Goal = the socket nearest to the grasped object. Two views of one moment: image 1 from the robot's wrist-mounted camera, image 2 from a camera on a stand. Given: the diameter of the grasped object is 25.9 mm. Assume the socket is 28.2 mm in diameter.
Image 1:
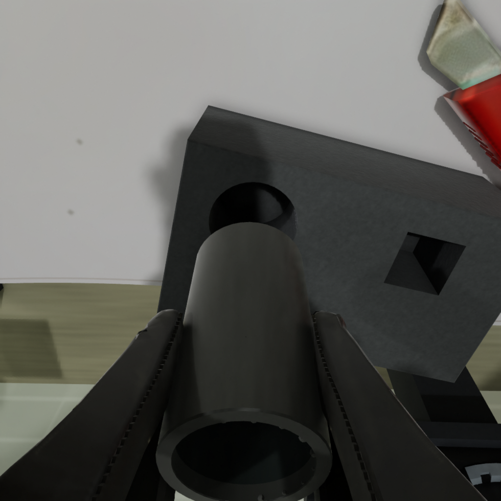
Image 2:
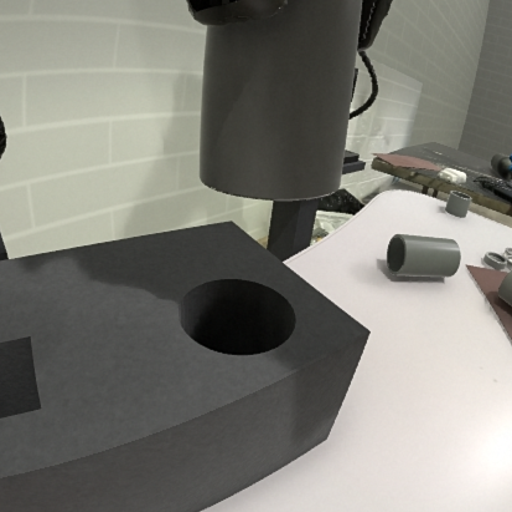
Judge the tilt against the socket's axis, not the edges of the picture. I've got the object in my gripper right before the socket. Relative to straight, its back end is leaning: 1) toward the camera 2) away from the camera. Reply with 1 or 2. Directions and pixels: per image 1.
2
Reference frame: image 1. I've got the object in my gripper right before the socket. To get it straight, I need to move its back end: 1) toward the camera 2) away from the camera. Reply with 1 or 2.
1
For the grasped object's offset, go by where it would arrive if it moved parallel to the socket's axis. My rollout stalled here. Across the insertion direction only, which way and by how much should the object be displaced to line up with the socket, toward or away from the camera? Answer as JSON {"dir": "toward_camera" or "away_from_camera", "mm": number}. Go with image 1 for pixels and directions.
{"dir": "away_from_camera", "mm": 5}
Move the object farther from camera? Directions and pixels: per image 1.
Yes
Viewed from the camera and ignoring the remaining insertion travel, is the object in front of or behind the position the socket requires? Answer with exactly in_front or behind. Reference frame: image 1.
in_front
